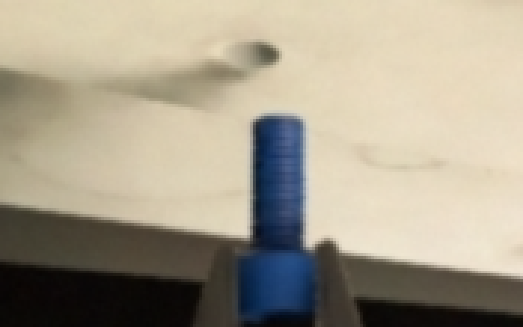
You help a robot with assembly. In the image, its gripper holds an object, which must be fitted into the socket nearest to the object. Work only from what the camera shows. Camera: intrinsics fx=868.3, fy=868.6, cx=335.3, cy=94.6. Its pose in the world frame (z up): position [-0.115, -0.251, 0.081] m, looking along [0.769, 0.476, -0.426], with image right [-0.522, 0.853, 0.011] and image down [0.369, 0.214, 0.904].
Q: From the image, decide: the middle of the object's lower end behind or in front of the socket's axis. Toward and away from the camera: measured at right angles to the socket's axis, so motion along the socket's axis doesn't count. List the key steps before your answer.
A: Leading end at (278, 123), socket at (250, 55)
Gap along the axis ≈ 10.0 mm
Pushed straight in, it lands at (279, 63)
Its miss has a component of 6.6 px away from the viewer
Scale that way ≈ 3.06 px/mm
Offset = 6.6 / 3.06 = 2.2 mm
Answer: behind
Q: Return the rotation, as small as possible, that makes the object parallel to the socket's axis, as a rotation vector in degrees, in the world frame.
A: [2, -3, 0]
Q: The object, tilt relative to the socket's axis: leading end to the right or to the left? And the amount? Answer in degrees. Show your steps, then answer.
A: Leading end at (278, 123)
20 mm back along its center line: (277, 259)
If it were straight, that would be at (276, 257)
The difference has a component of 1.6 px to the right
At about 7.24 px/mm, that's 1.6 / 7.24 = 0.2 mm
Its rear end leans asin(0.2 / 20) = 1° that way, so its leading end points to the left
Answer: left, 1°
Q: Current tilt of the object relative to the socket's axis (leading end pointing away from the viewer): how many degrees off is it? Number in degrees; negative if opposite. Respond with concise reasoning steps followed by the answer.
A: If it were straight, the object would be seen about 67° from end-on
It's seen about 70° from end-on
Its rear end leans 70 - 67 = 3° away from the viewer, so its leading end points toward the viewer
Answer: -3
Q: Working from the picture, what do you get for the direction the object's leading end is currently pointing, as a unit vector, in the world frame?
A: [-0.05, -0.04, -1.00]
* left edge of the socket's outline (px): (220, 55)
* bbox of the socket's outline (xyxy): [220, 41, 280, 69]
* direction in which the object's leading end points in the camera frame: [-0.02, -0.93, 0.36]
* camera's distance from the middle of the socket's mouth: 13.1 cm
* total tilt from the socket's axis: 4°
